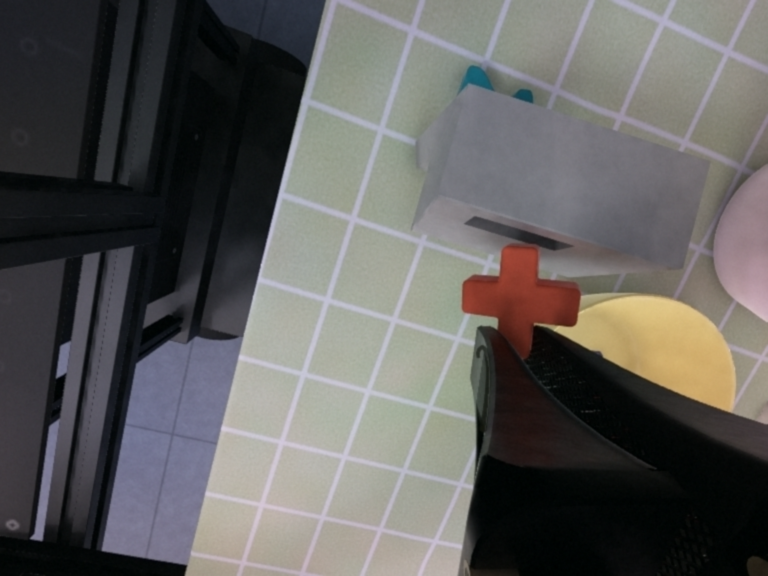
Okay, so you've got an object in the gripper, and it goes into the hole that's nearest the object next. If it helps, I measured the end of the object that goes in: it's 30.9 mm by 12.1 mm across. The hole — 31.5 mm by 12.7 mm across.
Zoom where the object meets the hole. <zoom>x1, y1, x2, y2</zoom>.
<zoom>420, 140, 700, 420</zoom>
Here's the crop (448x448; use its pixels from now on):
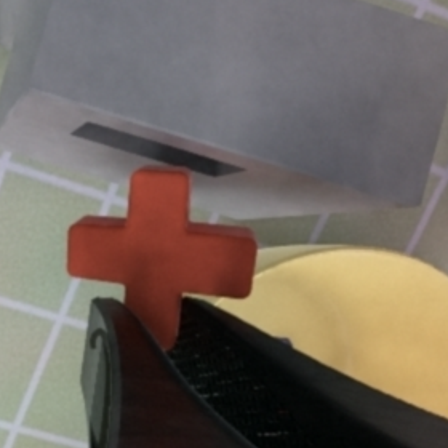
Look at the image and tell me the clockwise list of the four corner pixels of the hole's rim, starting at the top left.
(68, 134), (88, 121), (250, 169), (213, 177)
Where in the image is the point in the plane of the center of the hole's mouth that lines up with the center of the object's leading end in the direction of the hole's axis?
(168, 147)
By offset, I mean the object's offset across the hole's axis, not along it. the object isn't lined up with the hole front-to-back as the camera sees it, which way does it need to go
back, away from the camera
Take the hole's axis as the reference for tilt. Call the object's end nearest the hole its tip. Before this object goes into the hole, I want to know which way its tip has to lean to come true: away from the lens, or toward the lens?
Away from the lens
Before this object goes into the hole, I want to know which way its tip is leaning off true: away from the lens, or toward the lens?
Toward the lens
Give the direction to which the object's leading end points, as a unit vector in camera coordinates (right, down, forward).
[-0.01, -0.98, -0.21]
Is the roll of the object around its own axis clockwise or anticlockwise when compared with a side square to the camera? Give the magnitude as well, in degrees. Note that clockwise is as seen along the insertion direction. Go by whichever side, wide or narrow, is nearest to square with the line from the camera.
anticlockwise, 5°
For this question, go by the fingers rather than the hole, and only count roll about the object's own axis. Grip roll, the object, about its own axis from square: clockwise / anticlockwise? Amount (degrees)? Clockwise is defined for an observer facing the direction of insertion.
anticlockwise, 27°
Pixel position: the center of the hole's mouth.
(155, 151)
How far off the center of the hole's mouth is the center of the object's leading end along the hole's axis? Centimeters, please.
0.4 cm
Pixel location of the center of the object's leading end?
(162, 167)
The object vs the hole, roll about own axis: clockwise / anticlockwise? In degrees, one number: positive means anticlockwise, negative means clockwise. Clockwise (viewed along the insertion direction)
28
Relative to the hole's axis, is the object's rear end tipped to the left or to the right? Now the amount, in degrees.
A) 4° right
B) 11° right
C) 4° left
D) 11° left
B
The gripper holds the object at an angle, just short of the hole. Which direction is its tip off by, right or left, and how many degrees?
Left, 11 degrees
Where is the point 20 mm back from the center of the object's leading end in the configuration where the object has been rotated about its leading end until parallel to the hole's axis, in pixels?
(134, 272)
